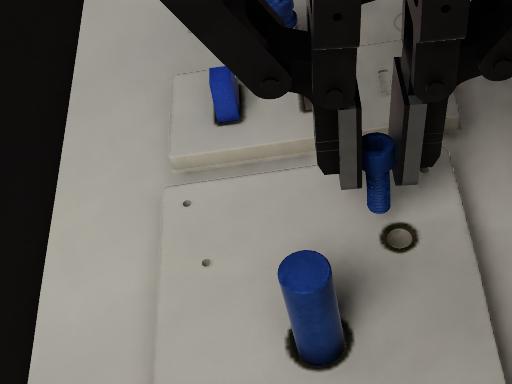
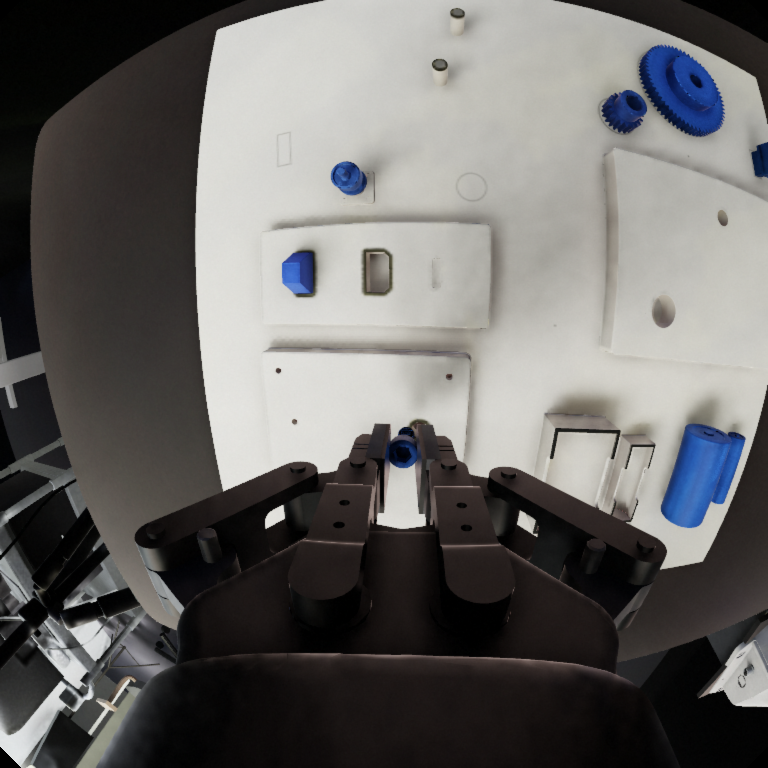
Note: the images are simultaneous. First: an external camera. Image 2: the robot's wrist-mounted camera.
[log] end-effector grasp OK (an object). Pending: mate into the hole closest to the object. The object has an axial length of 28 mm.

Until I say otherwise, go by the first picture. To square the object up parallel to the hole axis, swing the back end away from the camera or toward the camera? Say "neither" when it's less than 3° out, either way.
toward
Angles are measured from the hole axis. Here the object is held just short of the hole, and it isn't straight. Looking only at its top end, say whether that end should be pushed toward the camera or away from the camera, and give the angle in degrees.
Toward the camera, 7°
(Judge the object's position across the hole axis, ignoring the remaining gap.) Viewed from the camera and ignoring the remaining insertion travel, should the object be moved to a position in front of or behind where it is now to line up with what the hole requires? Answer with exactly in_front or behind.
in_front
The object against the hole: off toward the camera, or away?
away
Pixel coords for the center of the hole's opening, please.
(399, 237)
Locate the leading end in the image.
(378, 206)
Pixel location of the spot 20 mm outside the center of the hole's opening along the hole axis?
(396, 201)
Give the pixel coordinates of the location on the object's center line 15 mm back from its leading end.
(376, 173)
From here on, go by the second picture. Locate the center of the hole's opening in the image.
(419, 430)
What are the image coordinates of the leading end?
(406, 434)
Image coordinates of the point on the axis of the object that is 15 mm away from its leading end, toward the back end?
(404, 444)
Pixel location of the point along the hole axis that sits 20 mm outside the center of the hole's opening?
(417, 447)
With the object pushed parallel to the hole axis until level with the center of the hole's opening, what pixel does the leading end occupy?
(408, 423)
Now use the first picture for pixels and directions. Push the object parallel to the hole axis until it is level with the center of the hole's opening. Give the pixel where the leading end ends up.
(381, 231)
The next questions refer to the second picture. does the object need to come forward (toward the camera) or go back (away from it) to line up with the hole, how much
back, 3.0 mm
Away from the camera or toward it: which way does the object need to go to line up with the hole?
away
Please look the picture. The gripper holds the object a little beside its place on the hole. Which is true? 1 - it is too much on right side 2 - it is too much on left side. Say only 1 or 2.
2
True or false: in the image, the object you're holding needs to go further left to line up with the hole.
False
